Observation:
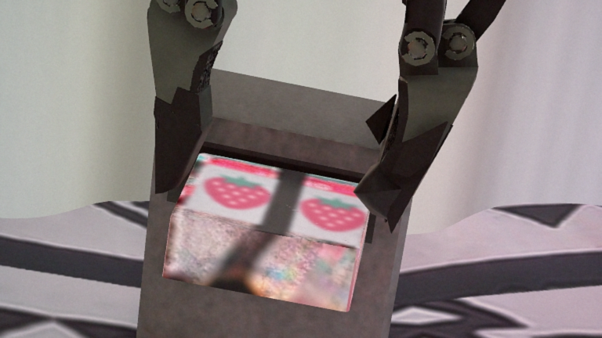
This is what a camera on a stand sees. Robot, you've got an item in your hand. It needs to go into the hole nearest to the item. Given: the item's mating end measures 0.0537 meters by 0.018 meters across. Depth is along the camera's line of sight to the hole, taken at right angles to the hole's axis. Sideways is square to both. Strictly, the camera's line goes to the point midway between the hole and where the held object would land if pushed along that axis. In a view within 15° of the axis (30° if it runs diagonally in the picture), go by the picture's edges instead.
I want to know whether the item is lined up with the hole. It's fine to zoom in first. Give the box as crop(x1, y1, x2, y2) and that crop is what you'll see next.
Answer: crop(110, 8, 440, 338)
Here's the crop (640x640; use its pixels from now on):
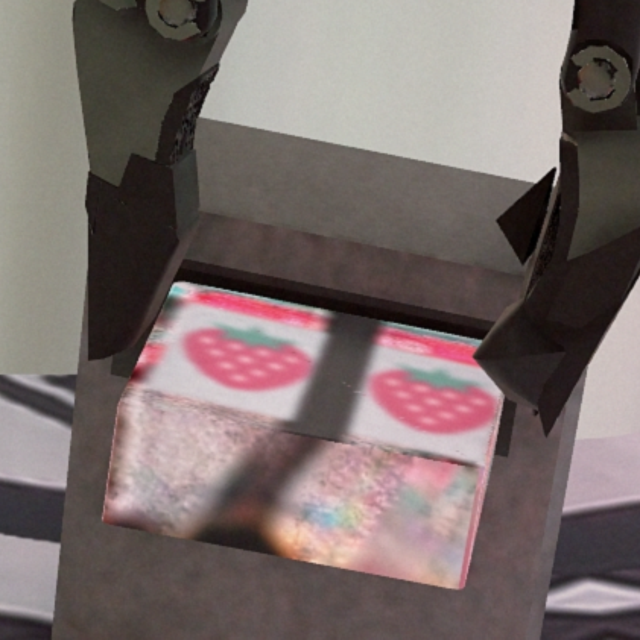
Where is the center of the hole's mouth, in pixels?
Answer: (316, 352)
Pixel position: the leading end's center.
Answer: (334, 366)
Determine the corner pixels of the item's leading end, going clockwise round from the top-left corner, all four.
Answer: (174, 278), (514, 345), (494, 455), (159, 387)
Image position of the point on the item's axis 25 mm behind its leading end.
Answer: (305, 415)
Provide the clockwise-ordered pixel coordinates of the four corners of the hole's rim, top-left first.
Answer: (152, 261), (497, 332), (479, 441), (140, 371)
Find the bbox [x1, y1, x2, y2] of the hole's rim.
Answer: [140, 261, 497, 441]
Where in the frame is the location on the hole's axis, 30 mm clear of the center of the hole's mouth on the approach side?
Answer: (272, 435)
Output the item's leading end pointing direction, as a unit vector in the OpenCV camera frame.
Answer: [0.16, -0.27, 0.95]
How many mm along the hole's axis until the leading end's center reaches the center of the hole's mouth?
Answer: 6.7 mm
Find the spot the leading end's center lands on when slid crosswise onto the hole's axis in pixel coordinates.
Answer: (306, 369)
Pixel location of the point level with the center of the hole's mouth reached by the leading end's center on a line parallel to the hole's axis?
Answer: (343, 348)
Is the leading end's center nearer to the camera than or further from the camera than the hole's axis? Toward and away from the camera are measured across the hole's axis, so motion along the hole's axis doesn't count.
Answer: nearer
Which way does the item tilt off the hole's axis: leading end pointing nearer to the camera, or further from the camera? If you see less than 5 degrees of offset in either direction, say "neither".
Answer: further
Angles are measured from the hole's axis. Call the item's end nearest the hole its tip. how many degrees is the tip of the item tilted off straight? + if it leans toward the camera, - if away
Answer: -8.2°
